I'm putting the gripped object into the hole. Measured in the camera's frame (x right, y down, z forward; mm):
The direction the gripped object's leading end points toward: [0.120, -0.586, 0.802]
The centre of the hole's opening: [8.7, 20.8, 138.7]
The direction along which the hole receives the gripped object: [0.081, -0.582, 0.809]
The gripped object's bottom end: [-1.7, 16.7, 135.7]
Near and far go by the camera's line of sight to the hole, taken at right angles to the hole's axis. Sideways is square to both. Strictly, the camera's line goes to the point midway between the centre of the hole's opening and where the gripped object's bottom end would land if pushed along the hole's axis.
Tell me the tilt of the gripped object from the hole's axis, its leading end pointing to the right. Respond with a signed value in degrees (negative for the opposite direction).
2
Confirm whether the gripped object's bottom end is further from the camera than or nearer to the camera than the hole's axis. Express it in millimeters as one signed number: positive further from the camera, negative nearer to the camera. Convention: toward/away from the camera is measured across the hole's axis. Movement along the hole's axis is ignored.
-4.6
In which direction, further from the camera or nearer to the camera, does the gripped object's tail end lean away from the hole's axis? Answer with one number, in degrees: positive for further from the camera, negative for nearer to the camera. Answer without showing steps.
1
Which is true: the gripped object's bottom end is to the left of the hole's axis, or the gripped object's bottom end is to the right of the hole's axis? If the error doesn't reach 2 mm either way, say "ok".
left
